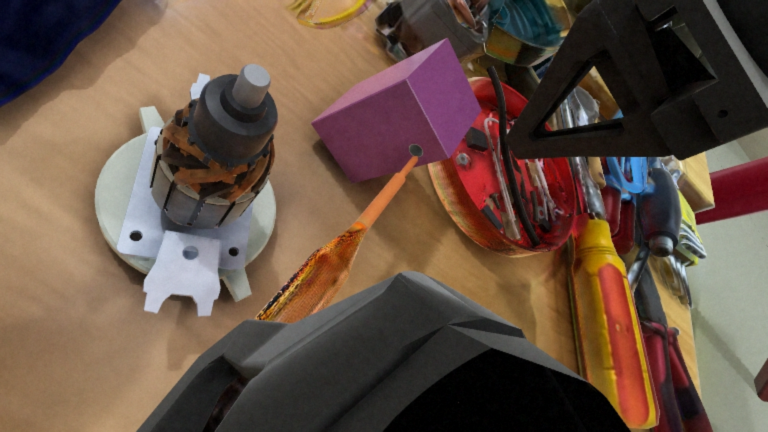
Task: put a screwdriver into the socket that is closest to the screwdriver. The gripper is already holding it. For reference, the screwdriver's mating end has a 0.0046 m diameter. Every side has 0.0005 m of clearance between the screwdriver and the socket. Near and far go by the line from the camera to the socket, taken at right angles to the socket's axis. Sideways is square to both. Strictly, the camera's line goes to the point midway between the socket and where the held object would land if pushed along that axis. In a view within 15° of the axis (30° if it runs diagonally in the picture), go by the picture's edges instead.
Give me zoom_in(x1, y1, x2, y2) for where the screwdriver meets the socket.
zoom_in(350, 110, 450, 210)
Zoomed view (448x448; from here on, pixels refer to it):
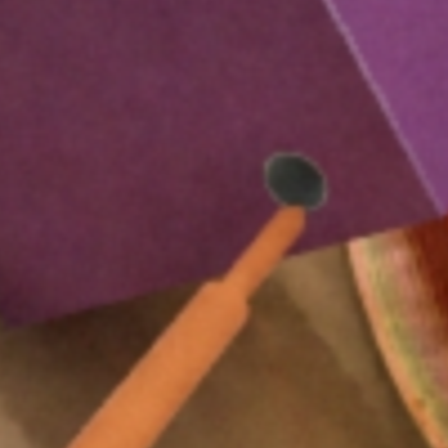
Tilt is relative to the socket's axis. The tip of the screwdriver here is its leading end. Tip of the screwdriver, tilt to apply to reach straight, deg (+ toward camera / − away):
3°
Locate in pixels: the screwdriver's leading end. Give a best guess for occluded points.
[299, 208]
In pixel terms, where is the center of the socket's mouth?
[295, 182]
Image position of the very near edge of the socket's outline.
[310, 162]
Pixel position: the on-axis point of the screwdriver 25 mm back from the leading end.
[165, 376]
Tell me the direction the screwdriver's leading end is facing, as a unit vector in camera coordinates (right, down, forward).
[0.46, -0.61, 0.64]
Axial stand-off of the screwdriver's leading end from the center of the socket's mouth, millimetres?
2 mm
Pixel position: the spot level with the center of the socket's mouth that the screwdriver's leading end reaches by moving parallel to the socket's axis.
[311, 194]
